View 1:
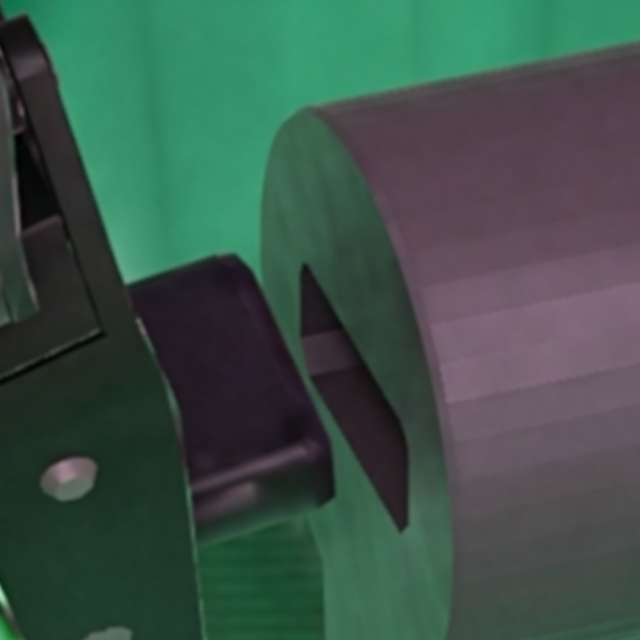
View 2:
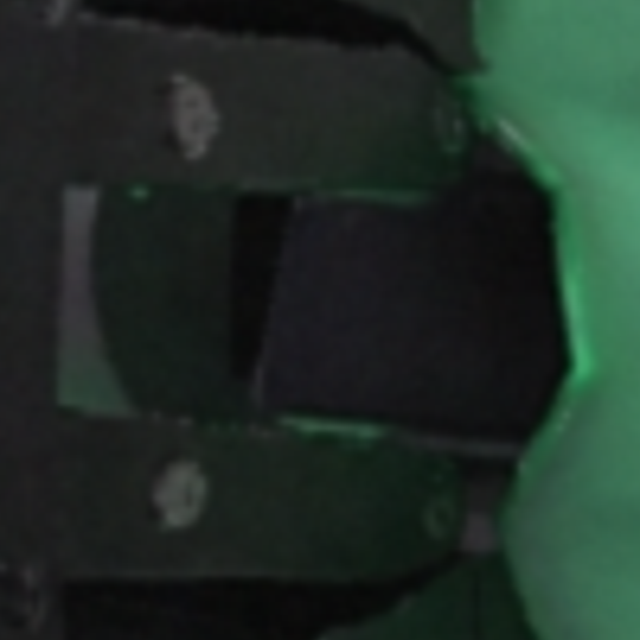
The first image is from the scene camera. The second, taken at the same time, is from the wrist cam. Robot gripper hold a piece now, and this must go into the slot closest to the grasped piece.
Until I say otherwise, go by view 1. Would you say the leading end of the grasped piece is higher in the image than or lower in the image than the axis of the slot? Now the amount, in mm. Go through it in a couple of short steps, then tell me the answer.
Leading end at [295, 372], slot at [353, 398]
Gap along the axis ≈ 2.5 mm
Pushed straight in, it lands at [331, 365]
Its miss has a component of 36.9 px up in the image
Scale that way ≈ 15.03 px/mm
Offset = 36.9 / 15.03 = 2.5 mm
Answer: 2.5 mm higher
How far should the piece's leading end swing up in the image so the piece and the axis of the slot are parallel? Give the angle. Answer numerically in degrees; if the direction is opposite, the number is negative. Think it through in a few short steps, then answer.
Leading end at [295, 372]
10 mm back along its center line: [155, 418]
If it were straight, that would be at [153, 401]
The difference has a component of 16.8 px down in the image
At about 15.05 px/mm, that's 16.8 / 15.05 = 1.1 mm
Its tail end leans asin(1.1 / 10) = 6° that way, so its leading end points up in the image
Answer: -6
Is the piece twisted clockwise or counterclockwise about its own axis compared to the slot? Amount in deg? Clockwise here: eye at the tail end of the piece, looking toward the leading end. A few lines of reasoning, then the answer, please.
Across its leading end, its midline runs from [245, 269] to [346, 477]
Matched to the slot, that would run from [249, 292] to [343, 454]
So it's rolled about 13° clockwise
Answer: 13° clockwise
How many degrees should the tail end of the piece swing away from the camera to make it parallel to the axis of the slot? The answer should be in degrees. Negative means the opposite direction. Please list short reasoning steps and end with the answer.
Leading end at [295, 372]
10 mm back along its center line: [155, 418]
If it were straight, that would be at [153, 401]
The difference has a component of 3.1 px away from the camera
At about 3.68 px/mm, that's 3.1 / 3.68 = 0.8 mm
Its tail end leans asin(0.8 / 10) = 5° that way, so its leading end points toward the camera
Answer: -5
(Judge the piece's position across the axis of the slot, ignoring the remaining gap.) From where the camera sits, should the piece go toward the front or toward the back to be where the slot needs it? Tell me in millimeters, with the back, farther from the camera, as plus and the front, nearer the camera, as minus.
-3.8 mm
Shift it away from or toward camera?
Toward
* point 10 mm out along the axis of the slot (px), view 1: [210, 427]
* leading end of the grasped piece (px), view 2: [291, 311]
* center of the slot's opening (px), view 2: [273, 258]
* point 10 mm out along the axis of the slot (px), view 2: [339, 260]
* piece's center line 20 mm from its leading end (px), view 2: [456, 320]
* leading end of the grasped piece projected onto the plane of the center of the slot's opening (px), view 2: [275, 310]
